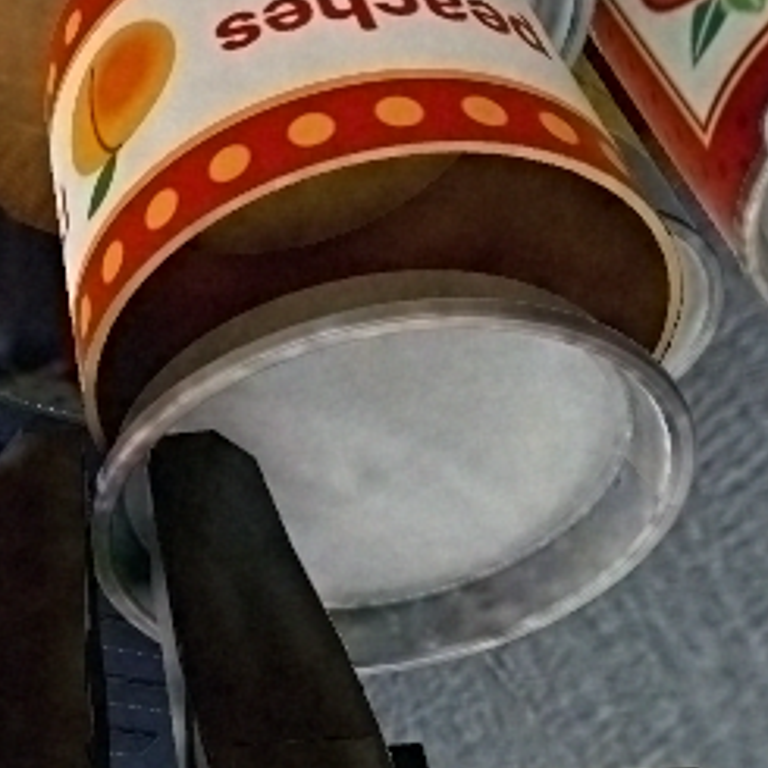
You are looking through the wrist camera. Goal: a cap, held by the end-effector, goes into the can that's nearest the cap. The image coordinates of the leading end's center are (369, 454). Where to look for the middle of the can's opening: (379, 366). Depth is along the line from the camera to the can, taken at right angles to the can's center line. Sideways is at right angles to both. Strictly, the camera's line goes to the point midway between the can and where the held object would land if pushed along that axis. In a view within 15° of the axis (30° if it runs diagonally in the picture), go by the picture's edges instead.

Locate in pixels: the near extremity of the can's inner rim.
(315, 168)
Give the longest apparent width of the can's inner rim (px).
587 px
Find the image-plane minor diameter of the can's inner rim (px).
359 px
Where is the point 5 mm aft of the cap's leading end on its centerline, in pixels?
(380, 490)
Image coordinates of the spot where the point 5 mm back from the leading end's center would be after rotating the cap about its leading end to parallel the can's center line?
(381, 491)
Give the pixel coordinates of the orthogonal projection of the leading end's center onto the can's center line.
(384, 382)
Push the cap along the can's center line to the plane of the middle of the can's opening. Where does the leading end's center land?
(364, 439)
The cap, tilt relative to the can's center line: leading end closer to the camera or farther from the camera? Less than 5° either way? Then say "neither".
neither
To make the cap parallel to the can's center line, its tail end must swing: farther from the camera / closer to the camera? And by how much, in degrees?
Farther, 2°
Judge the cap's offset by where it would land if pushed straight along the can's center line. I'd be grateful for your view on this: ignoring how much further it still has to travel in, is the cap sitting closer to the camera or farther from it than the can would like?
farther
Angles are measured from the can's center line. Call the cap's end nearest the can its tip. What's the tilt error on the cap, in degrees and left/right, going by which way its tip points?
2° right
